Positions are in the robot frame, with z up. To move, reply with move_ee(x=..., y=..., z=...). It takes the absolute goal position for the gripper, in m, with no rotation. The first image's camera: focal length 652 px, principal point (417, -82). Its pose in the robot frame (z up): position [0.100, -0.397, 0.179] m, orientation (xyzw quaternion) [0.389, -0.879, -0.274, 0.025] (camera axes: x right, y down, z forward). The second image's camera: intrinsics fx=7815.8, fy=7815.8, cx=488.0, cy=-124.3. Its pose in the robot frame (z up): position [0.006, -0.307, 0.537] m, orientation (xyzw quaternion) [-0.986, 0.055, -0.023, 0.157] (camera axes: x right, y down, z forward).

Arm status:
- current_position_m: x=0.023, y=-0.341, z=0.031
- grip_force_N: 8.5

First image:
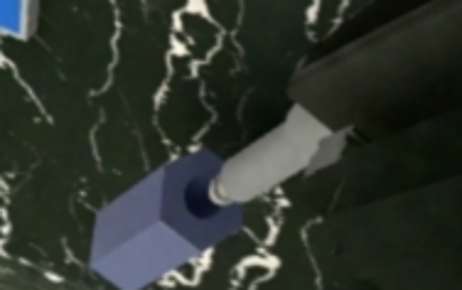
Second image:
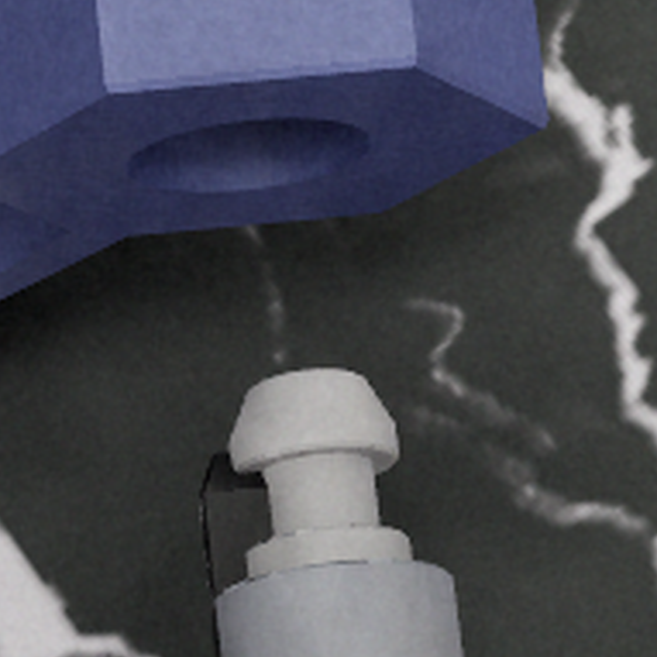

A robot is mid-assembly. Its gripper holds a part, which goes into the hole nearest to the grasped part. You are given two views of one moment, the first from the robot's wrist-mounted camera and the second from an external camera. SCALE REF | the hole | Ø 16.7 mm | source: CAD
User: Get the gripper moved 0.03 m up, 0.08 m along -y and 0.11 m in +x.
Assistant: move_ee(x=0.133, y=-0.421, z=0.061)
